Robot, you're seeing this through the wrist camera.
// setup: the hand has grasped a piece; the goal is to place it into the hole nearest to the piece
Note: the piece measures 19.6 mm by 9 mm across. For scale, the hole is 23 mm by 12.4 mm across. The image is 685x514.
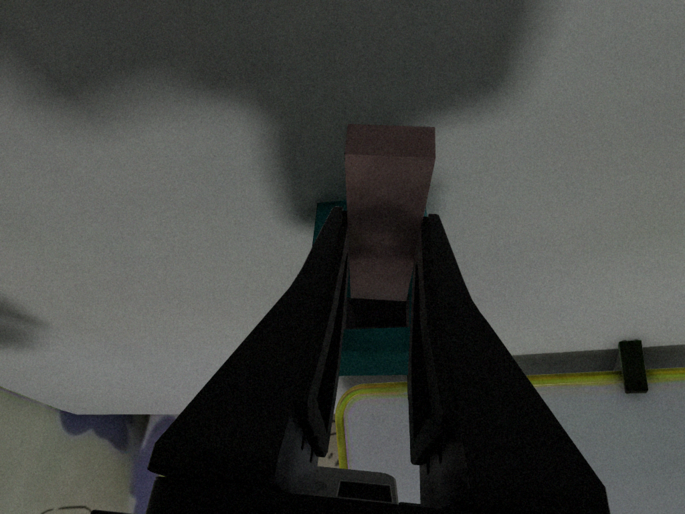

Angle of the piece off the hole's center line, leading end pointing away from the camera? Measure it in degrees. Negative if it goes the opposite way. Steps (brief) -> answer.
Leading end at (378, 288)
50 mm back along its center line: (385, 208)
If it were straight, that would be at (348, 199)
The difference has a component of 18.3 px towards the camera
At about 2.81 px/mm, that's 18.3 / 2.81 = 6.5 mm
Its rear end leans asin(6.5 / 50) = 7° that way, so its leading end points away from the camera
Answer: 7
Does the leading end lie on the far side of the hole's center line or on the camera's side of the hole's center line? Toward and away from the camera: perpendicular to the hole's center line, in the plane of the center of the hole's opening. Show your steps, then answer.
Leading end at (378, 288), hole at (376, 311)
Gap along the axis ≈ 14.3 mm
Pushed straight in, it lands at (385, 306)
Its miss has a component of 2.0 px away from the camera
Scale that way ≈ 2.32 px/mm
Offset = 2.0 / 2.32 = 0.9 mm
Answer: Far side
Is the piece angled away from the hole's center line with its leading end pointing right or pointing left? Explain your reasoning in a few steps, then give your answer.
Leading end at (378, 288)
50 mm back along its center line: (385, 208)
If it were straight, that would be at (348, 199)
The difference has a component of 31.2 px right
At about 3.7 px/mm, that's 31.2 / 3.7 = 8.4 mm
Its rear end leans asin(8.4 / 50) = 10° that way, so its leading end points left
Answer: Left
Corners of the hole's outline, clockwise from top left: (347, 298), (406, 295), (406, 325), (345, 327)
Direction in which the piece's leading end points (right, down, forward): [0.03, 0.48, 0.87]
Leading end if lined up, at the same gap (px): (369, 294)
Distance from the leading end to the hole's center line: 4.1 mm
